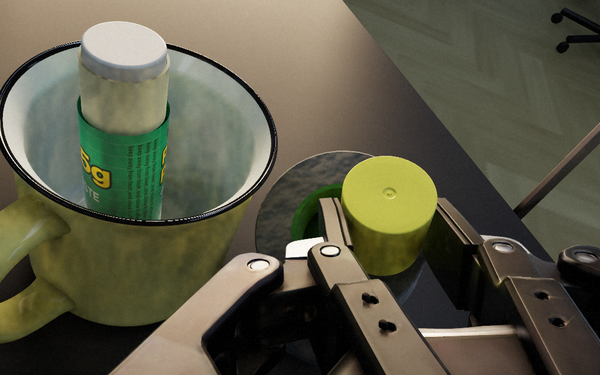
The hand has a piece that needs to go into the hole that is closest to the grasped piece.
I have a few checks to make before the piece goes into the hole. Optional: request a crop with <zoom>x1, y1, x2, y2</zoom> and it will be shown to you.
<zoom>280, 85, 570, 375</zoom>
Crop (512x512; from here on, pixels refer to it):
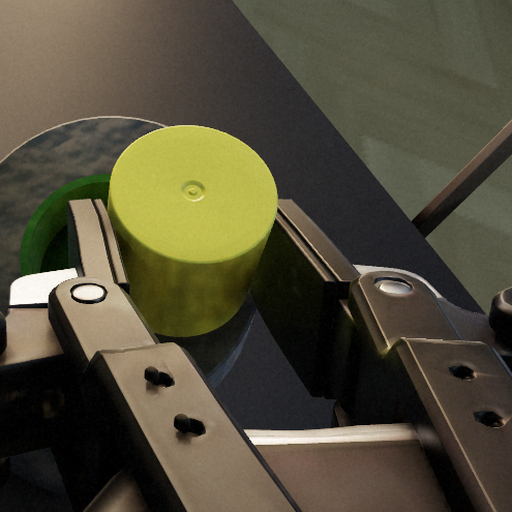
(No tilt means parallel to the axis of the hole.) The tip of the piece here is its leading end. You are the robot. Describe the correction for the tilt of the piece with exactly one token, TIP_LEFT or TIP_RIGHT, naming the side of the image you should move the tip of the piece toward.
TIP_RIGHT
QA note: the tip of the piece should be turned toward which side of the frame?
Right
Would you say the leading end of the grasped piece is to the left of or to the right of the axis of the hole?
right
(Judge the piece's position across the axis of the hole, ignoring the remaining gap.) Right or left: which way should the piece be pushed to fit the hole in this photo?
It should be pushed to the left.
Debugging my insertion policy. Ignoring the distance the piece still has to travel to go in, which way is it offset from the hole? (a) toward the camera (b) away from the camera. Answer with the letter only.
a
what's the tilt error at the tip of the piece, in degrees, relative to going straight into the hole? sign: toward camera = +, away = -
+12°
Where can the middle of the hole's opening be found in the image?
x=105, y=254
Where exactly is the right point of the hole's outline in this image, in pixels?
x=183, y=244
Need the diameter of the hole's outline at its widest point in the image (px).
157 px
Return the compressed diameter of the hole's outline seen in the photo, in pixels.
149 px
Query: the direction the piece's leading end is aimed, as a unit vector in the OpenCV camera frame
[0.02, 0.57, 0.82]
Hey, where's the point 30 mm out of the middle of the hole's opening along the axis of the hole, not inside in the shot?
x=93, y=207
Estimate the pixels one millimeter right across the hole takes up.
4.7
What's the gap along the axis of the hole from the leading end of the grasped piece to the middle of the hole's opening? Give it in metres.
0.0052 m
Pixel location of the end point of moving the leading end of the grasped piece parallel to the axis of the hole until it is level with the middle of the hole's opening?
x=174, y=276
